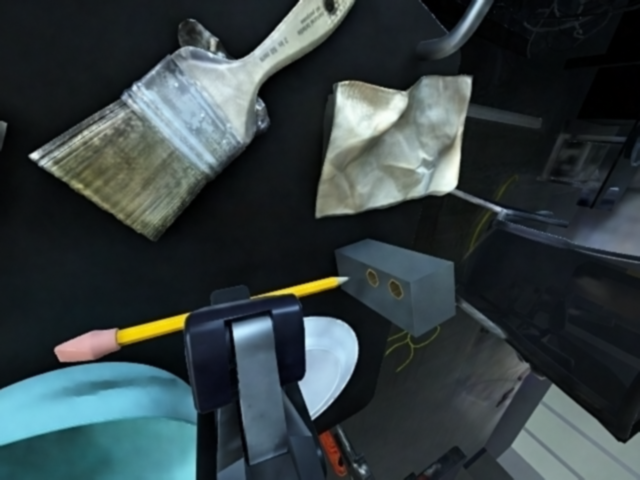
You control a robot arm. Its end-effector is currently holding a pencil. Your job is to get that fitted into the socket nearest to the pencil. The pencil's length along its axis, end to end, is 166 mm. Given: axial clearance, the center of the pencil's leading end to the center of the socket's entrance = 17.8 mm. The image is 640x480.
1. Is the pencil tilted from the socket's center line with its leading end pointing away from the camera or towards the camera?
Away
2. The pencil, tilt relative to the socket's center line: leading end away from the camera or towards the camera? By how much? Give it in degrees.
Away, 6.1 degrees
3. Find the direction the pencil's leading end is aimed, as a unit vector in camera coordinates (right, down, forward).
[0.88, -0.15, 0.46]
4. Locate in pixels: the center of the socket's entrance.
[372, 278]
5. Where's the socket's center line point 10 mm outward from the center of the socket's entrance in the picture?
[362, 282]
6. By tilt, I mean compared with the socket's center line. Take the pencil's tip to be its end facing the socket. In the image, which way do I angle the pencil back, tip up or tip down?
Tip up
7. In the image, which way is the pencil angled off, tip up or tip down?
Tip down
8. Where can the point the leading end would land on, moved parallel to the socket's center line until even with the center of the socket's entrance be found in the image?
[369, 270]
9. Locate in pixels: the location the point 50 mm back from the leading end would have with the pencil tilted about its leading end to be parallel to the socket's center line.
[290, 302]
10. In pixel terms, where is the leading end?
[350, 277]
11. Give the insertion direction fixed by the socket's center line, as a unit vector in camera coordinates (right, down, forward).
[0.88, -0.28, 0.39]
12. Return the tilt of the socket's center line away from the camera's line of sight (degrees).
59.3 degrees
